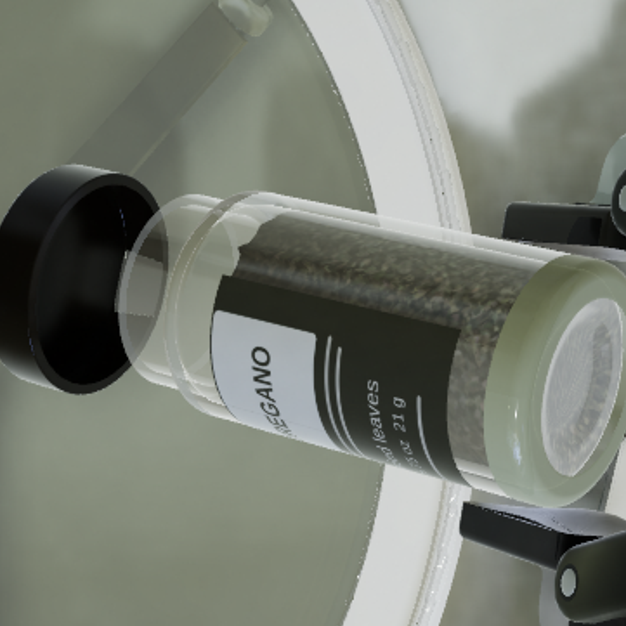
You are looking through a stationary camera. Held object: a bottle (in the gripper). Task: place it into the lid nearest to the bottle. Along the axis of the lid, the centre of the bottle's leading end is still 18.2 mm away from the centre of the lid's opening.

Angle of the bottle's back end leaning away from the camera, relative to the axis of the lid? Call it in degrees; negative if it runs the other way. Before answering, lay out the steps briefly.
If it were straight, the bottle would be seen about 56° from end-on
It's seen about 53° from end-on
Its back end leans 56 - 53 = 3° nearer to the camera, so its leading end points further from the camera
Final answer: -3

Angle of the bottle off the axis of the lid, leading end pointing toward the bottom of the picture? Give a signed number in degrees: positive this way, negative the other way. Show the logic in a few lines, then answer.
Leading end at (181, 289)
50 mm back along its center line: (395, 341)
If it were straight, that would be at (401, 344)
The difference has a component of 1.5 px toward the top of the picture
At about 5.51 px/mm, that's 1.5 / 5.51 = 0.3 mm
Its back end leans asin(0.3 / 50) = 0° that way
Final answer: 0

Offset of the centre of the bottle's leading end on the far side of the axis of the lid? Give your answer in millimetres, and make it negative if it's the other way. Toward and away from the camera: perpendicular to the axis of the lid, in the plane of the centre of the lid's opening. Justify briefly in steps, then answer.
Leading end at (181, 289), lid at (101, 285)
Gap along the axis ≈ 18.2 mm
Pushed straight in, it lands at (107, 271)
Its miss has a component of 2.8 px further from the camera
Scale that way ≈ 3.01 px/mm
Offset = 2.8 / 3.01 = 0.9 mm
Final answer: 0.9

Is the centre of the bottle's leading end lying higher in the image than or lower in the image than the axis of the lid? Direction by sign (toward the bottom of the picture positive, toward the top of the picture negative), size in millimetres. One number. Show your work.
Leading end at (181, 289), lid at (101, 285)
Gap along the axis ≈ 18.2 mm
Pushed straight in, it lands at (107, 271)
Its miss has a component of 14.6 px toward the top of the picture
Scale that way ≈ 5.06 px/mm
Offset = 14.6 / 5.06 = 2.9 mm
Final answer: -2.9

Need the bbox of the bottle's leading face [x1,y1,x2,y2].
[118, 195, 240, 384]

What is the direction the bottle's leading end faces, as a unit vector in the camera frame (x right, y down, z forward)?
[-0.80, -0.20, 0.56]

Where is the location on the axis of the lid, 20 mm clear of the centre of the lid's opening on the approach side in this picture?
(182, 305)

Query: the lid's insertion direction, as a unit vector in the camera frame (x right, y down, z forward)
[-0.82, -0.21, 0.53]

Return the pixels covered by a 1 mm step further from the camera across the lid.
3.0

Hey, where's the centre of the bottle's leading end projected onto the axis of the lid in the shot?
(175, 303)
